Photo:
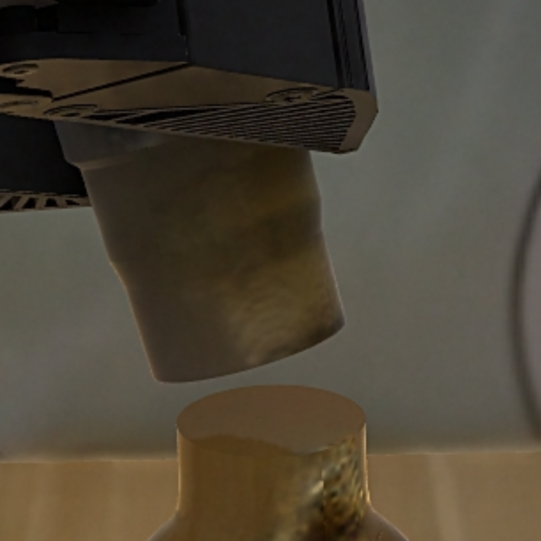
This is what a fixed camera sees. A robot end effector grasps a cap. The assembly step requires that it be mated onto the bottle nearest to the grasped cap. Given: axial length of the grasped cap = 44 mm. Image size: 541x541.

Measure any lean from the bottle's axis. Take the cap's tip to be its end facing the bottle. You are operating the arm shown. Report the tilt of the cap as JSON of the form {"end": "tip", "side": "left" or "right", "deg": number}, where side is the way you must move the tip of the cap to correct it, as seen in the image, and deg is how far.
{"end": "tip", "side": "left", "deg": 15}
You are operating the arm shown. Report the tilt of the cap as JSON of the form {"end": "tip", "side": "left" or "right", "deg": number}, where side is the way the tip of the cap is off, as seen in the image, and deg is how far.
{"end": "tip", "side": "right", "deg": 15}
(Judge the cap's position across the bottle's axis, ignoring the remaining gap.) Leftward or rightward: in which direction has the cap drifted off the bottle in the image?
Leftward
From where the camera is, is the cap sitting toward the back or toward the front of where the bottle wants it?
front
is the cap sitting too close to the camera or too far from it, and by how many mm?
too close to the camera, 1.0 mm
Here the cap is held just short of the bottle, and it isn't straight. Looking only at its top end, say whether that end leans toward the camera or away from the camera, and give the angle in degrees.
Away from the camera, 11°
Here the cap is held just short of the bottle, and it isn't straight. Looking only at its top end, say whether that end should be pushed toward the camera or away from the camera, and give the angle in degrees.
Toward the camera, 11°
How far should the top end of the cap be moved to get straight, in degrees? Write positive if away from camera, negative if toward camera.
-11°
